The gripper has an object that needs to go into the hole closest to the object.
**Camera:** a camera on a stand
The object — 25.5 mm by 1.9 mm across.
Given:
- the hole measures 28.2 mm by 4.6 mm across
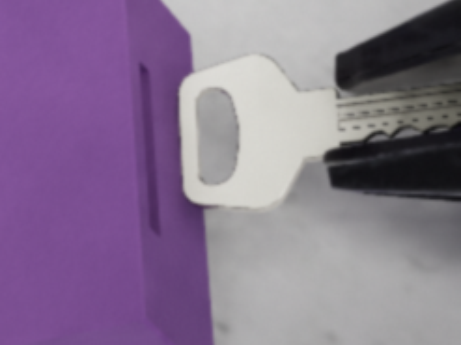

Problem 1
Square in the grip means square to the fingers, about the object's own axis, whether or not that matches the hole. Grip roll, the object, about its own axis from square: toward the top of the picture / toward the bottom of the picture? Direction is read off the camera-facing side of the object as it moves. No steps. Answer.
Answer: up
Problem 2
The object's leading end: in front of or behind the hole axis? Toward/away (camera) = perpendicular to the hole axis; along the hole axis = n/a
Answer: behind
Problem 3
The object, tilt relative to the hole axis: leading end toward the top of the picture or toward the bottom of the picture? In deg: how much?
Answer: 5 degrees up
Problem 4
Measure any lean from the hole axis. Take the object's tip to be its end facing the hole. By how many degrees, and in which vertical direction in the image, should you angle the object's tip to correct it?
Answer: 5° down
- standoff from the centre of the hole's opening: 1 mm
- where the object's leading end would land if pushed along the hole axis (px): (175, 143)
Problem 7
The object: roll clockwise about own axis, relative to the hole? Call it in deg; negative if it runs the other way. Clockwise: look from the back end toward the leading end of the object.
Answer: -7
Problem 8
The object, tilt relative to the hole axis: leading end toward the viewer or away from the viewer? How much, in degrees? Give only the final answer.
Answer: 1 degree toward
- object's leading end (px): (180, 141)
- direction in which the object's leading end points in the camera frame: [-0.94, 0.13, 0.31]
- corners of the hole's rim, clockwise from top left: (139, 60), (149, 71), (160, 238), (150, 228)
